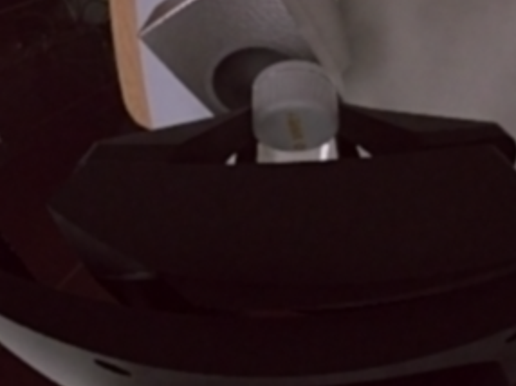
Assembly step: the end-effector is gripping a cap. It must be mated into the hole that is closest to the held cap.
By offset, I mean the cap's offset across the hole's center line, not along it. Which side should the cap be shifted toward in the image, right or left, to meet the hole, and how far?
Left, 14 mm
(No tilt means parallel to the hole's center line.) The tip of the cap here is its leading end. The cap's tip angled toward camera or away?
toward
